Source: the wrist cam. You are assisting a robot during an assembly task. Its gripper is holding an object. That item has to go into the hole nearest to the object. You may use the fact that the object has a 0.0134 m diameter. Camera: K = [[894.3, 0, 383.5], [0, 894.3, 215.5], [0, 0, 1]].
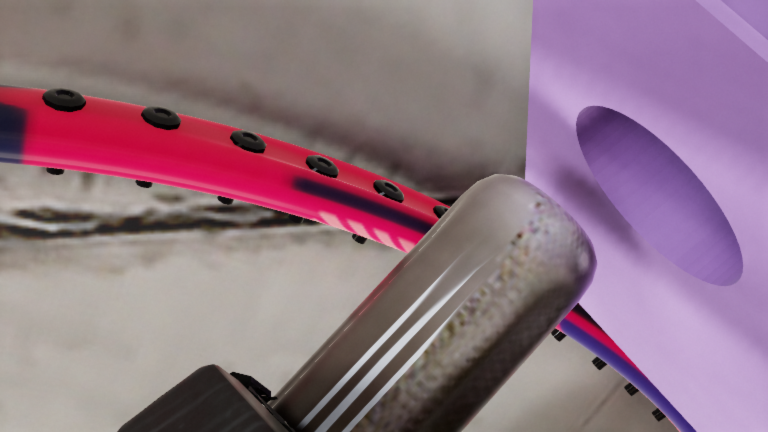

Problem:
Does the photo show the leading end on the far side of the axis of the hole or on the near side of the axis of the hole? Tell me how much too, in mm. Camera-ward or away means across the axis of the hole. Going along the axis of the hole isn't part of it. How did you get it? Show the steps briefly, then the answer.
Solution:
Leading end at [551, 212], hole at [653, 197]
Gap along the axis ≈ 4.3 mm
Pushed straight in, it lands at [589, 182]
Its miss has a component of 39.3 px to the far side
Scale that way ≈ 4.12 px/mm
Offset = 39.3 / 4.12 = 9.5 mm
Final answer: 9.5 mm to the far side
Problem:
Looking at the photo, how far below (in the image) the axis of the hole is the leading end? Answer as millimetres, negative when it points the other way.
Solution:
-4.2
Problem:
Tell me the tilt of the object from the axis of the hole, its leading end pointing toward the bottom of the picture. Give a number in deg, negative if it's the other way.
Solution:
-8
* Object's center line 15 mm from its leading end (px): [433, 341]
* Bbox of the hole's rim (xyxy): [576, 105, 742, 286]
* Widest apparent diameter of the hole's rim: 232 px
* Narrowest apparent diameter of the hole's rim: 82 px
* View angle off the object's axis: 76 degrees
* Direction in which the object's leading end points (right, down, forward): [0.68, -0.72, 0.11]
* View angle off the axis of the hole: 70 degrees
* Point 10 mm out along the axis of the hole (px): [553, 279]
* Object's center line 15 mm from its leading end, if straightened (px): [416, 322]
